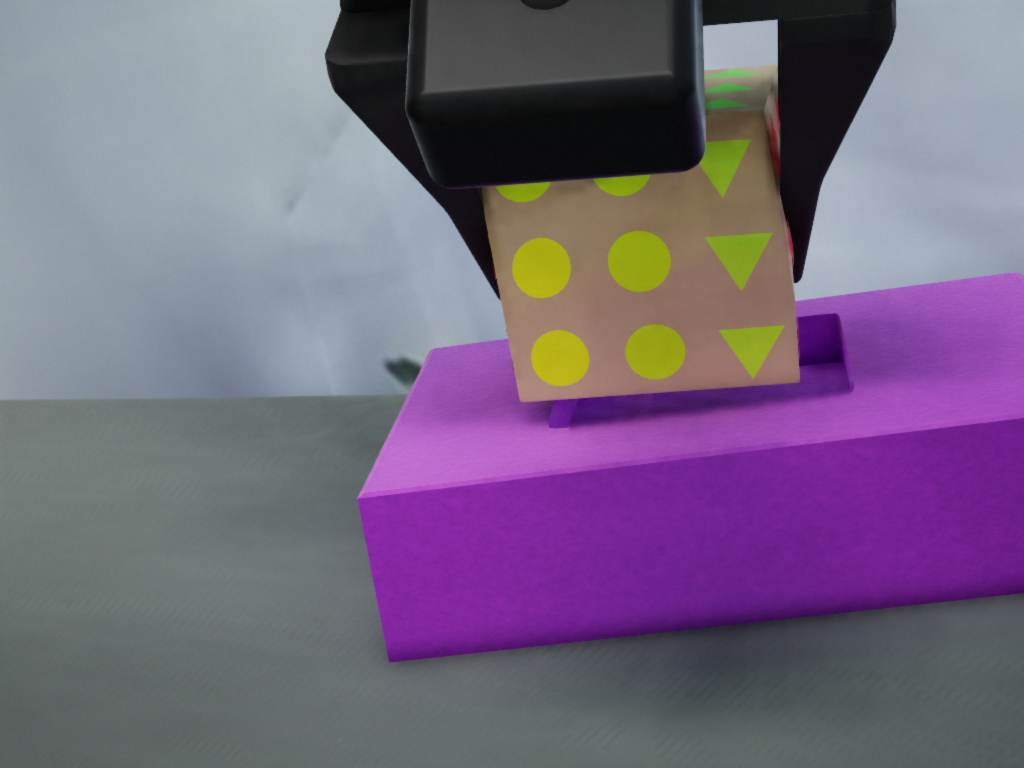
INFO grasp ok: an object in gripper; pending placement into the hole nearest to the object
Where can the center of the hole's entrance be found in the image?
[701, 367]
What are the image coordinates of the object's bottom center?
[660, 353]
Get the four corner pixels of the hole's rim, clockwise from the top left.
[567, 346], [838, 311], [857, 392], [546, 431]
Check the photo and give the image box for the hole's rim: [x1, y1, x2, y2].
[546, 311, 857, 431]
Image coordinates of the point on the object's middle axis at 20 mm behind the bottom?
[652, 263]
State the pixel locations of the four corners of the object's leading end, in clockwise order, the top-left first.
[538, 327], [788, 309], [800, 383], [517, 403]
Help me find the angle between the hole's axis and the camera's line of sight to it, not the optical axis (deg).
74
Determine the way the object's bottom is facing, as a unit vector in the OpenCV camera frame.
[0.10, 0.95, 0.29]
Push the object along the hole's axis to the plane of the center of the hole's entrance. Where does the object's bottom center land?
[663, 372]
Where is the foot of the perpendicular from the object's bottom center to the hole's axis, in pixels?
[698, 349]
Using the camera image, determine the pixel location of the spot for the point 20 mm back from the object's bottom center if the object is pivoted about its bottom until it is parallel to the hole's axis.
[647, 264]
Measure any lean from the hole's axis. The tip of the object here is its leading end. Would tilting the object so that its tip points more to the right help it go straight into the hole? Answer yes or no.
yes
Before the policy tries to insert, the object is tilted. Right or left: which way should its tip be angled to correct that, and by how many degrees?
Right, 3 degrees
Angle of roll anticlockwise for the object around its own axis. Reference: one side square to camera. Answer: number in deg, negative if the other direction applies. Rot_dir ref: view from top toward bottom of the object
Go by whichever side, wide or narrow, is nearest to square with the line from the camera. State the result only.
-2
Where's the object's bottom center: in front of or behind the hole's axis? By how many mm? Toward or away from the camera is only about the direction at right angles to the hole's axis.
1 mm behind
